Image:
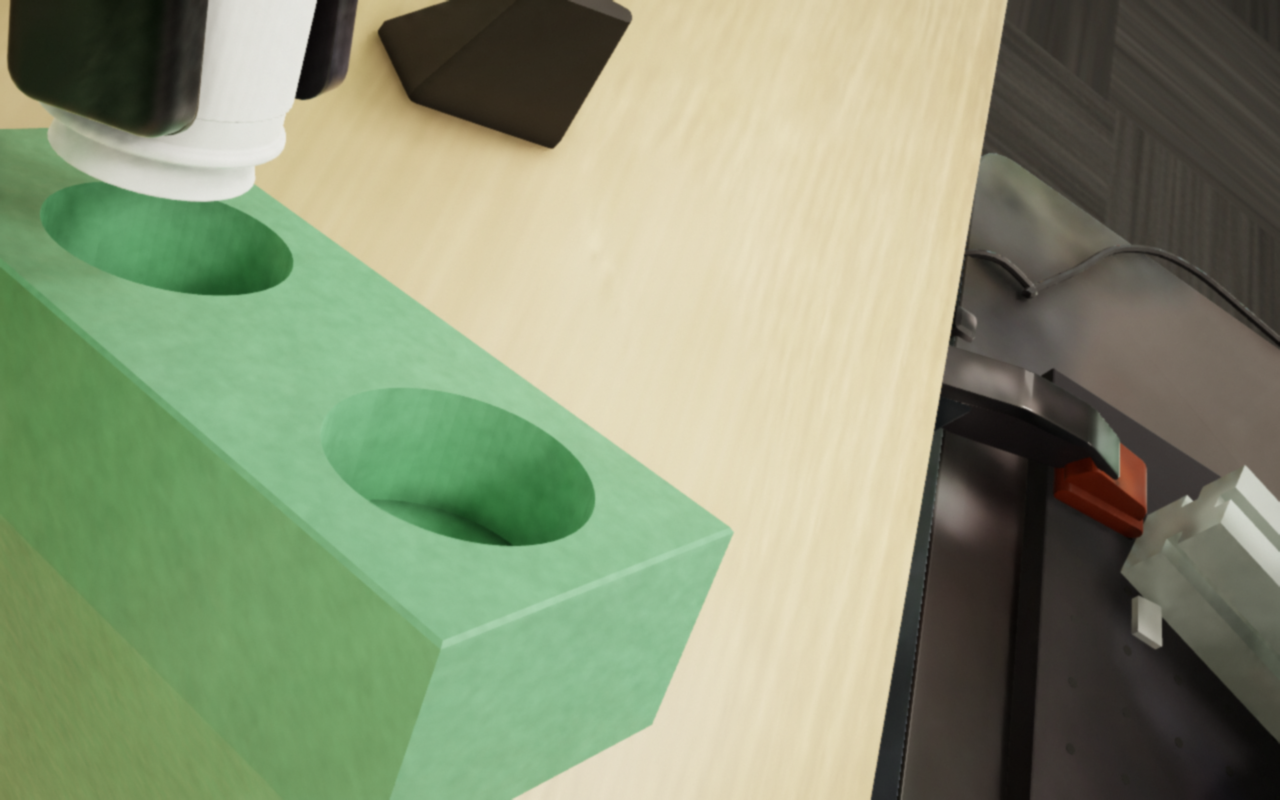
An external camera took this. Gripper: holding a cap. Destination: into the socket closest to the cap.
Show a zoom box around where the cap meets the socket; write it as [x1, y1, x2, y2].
[0, 0, 530, 530]
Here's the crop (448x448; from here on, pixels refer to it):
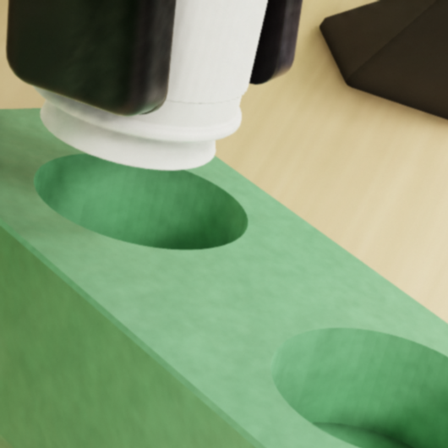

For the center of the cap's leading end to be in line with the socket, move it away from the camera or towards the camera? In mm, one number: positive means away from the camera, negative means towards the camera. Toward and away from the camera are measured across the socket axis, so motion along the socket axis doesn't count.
9

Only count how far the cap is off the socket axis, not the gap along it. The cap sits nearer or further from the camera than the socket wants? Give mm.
Nearer, 9 mm.

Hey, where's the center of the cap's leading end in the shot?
(129, 132)

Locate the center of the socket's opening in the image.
(144, 199)

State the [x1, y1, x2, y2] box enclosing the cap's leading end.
[40, 96, 215, 171]

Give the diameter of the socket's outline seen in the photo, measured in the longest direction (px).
218 px

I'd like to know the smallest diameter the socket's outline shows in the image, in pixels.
85 px

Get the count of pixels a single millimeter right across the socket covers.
6.5

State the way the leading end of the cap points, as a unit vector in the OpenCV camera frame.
[-0.32, 0.85, 0.42]

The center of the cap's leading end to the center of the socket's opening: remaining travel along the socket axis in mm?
14 mm

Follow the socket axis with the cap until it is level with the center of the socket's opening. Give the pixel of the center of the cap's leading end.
(112, 217)
